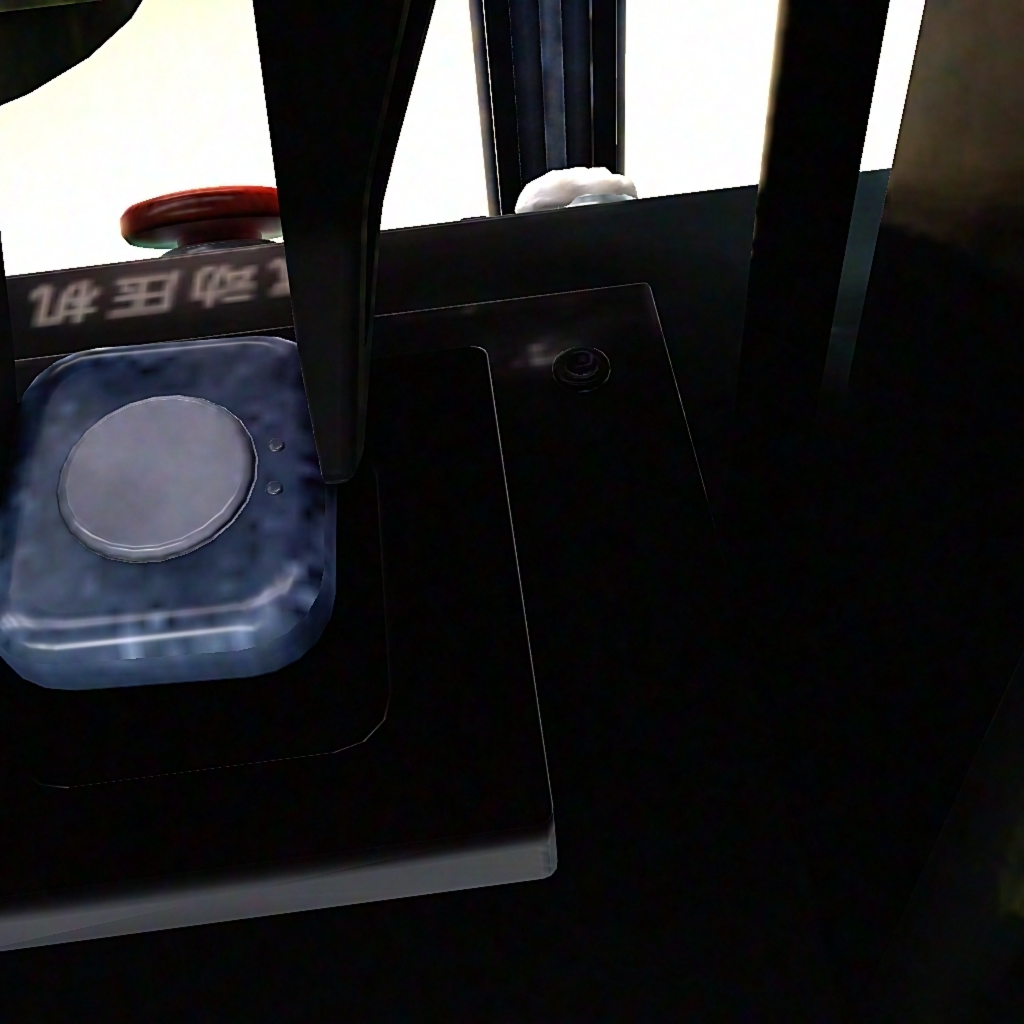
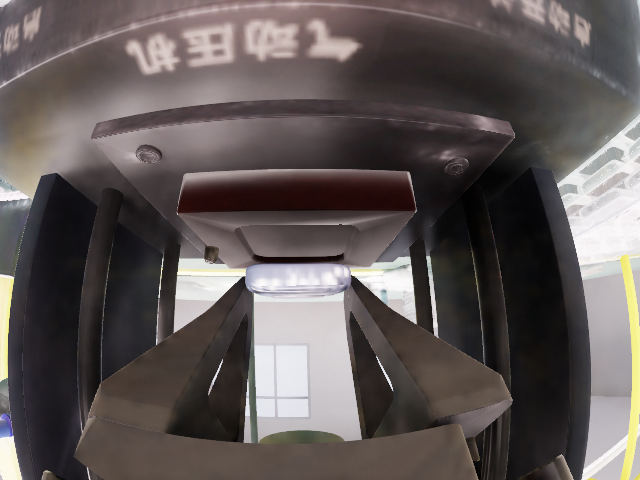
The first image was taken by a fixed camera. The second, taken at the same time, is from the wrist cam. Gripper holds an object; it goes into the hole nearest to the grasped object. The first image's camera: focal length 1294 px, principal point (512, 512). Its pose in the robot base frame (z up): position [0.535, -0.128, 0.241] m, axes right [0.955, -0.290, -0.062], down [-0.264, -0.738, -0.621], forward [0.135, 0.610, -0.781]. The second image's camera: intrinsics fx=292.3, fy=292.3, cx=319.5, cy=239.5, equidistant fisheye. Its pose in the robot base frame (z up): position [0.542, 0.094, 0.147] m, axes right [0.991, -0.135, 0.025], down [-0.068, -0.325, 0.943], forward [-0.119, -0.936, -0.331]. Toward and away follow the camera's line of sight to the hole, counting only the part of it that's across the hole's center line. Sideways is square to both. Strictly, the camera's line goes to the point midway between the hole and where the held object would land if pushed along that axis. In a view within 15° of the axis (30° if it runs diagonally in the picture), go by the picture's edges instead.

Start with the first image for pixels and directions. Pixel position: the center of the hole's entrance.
(203, 587)

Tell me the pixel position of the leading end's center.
(180, 522)

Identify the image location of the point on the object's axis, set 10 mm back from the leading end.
(158, 477)

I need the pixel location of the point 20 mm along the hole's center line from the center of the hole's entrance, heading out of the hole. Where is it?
(160, 487)

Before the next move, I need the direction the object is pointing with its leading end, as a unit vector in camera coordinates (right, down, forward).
[0.05, 0.53, 0.85]

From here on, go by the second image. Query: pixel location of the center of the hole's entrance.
(297, 247)

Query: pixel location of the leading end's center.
(297, 270)

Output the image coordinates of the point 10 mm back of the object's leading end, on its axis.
(297, 294)

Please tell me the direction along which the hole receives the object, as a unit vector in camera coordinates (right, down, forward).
[-0.03, -0.94, 0.33]

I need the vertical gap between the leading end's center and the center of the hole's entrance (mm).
10.5 mm

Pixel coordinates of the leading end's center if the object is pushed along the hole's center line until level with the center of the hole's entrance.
(297, 246)

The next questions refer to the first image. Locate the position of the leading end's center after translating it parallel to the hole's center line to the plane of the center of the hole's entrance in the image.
(202, 573)

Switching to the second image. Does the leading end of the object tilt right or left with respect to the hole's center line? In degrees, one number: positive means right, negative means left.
0

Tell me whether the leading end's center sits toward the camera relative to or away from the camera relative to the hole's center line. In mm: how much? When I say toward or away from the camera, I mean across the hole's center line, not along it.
toward, 2.3 mm

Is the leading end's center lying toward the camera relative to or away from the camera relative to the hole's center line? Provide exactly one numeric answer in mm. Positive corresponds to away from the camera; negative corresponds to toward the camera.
-2.3

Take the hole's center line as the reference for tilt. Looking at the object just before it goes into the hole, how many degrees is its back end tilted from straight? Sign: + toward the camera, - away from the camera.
-6°

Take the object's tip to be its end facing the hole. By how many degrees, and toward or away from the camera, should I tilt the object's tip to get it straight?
6 degrees, away from the camera.

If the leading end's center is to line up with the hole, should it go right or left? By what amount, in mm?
right, 0.4 mm

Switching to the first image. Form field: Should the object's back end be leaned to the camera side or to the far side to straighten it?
The back end should be leaned 6° to the far side.

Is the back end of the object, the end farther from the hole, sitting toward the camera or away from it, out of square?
Toward the camera
